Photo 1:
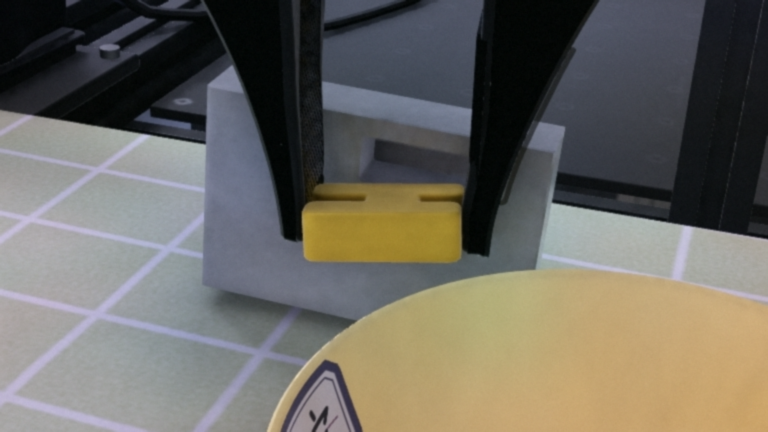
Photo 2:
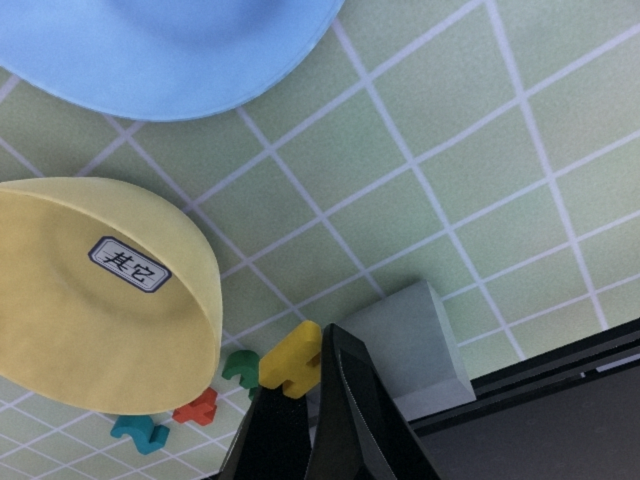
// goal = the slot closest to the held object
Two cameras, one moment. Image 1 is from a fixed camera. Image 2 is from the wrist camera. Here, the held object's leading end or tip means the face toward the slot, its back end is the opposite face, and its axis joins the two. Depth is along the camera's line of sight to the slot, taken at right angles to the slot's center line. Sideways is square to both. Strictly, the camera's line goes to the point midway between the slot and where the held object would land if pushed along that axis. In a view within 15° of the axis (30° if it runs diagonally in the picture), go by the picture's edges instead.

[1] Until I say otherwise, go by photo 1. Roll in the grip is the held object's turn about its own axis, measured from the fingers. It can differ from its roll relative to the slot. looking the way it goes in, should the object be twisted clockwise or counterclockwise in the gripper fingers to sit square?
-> clockwise

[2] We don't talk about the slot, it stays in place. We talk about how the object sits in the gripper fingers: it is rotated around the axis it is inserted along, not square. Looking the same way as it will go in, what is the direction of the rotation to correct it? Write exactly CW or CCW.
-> CW

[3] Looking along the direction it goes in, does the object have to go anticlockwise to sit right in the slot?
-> No

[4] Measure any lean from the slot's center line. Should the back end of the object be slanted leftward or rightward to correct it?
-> It should be slanted leftward.

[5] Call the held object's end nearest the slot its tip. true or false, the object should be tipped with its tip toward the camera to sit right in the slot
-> true

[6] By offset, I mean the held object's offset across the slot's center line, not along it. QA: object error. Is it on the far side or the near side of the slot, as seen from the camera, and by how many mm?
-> Far side, 4.5 mm

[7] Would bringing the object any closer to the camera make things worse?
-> No

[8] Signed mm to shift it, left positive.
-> -3.9 mm
